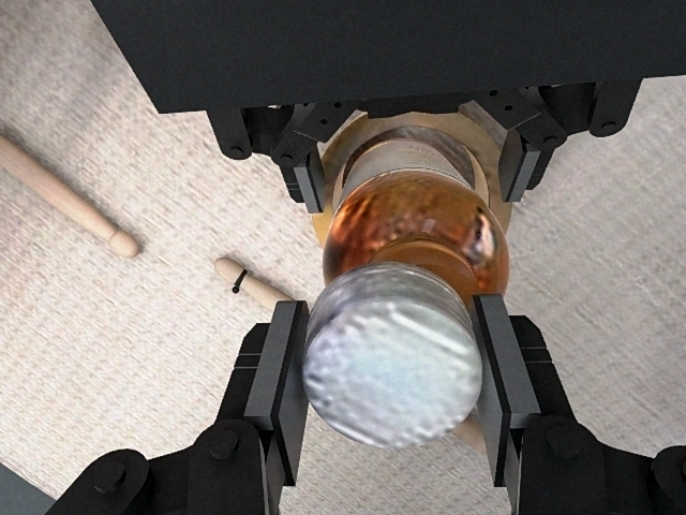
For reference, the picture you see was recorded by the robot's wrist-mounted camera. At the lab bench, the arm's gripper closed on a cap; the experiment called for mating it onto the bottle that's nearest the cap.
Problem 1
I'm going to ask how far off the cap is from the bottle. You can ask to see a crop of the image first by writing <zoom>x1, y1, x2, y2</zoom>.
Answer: <zoom>260, 180, 570, 490</zoom>
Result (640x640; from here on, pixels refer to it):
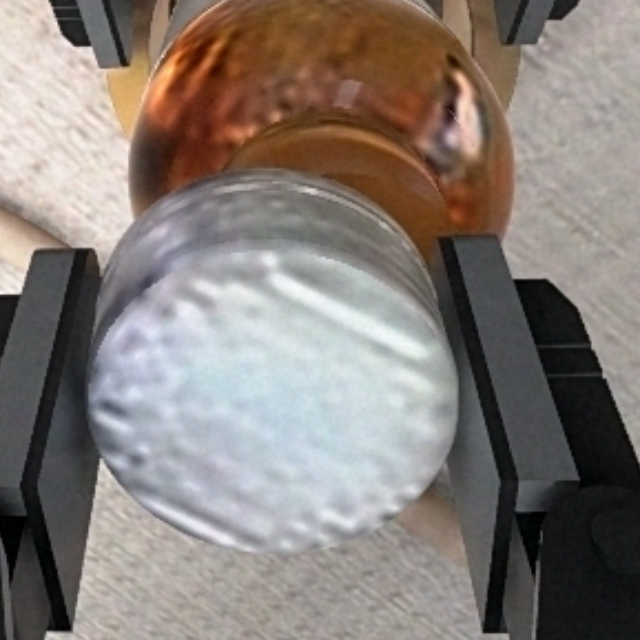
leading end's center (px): [264, 320]
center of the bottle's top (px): [338, 300]
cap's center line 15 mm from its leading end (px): [264, 393]
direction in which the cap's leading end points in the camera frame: [0.08, -0.39, 0.92]
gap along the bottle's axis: 6 mm
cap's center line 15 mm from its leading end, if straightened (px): [262, 385]
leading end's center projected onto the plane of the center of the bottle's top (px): [265, 298]
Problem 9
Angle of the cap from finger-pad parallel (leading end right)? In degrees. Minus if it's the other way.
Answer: 0
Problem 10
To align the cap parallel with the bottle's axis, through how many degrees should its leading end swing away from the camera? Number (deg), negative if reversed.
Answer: 4
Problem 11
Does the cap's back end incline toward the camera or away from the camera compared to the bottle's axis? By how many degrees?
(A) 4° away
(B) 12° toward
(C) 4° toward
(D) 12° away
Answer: A
